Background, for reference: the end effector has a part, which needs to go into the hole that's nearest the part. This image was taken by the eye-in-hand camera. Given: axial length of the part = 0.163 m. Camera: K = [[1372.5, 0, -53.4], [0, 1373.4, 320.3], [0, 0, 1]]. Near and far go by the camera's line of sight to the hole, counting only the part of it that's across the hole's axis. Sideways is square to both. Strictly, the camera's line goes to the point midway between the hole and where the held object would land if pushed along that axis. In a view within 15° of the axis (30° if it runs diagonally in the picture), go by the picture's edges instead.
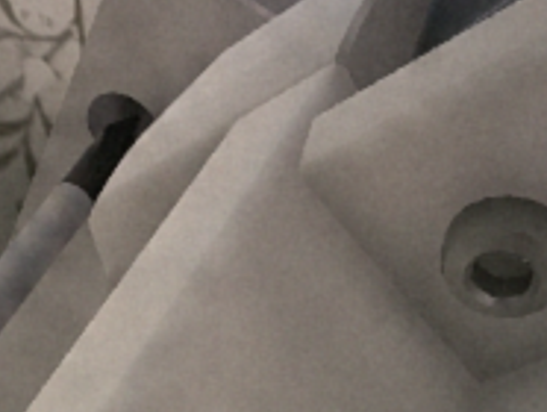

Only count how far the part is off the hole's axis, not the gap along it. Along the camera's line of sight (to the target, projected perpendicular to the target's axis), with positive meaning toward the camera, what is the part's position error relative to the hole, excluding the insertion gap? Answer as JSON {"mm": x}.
{"mm": 4.1}

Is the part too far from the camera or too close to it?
Too close to the camera, by 4.1 mm.

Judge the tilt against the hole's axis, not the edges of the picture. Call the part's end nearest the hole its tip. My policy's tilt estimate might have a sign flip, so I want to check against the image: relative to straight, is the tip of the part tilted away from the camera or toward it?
The tip is tilted toward the camera.

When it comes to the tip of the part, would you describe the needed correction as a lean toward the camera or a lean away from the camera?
Away

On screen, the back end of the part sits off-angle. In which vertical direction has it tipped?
Down
